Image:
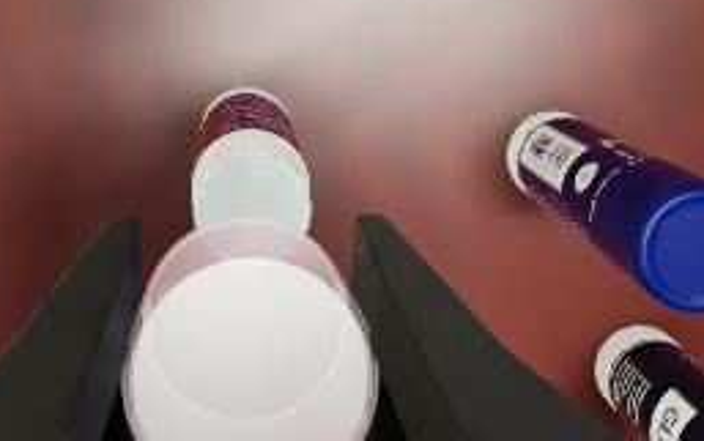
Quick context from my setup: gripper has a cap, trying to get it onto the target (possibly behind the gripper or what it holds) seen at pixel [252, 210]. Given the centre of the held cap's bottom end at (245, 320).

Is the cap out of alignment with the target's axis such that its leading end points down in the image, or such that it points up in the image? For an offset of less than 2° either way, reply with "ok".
down
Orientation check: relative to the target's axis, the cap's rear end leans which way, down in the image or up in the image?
up
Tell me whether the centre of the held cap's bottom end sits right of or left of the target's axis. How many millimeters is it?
2 mm left
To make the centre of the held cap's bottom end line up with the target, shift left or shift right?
right
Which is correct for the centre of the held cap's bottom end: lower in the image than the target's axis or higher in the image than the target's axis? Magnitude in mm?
5 mm higher
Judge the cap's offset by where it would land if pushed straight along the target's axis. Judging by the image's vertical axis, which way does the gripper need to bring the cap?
Down
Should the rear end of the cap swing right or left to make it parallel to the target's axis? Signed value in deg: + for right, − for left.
0
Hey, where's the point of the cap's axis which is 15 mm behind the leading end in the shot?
(248, 354)
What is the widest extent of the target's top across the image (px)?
119
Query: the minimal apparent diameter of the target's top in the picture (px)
115
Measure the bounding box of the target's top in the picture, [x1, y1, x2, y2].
[193, 152, 311, 268]
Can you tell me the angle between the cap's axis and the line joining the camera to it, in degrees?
13
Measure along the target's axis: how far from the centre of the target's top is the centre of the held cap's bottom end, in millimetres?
Unclear when looking along the axis: roughly 60 to 82 mm. A side view would help.
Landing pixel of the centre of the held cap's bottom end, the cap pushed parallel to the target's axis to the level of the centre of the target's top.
(241, 186)
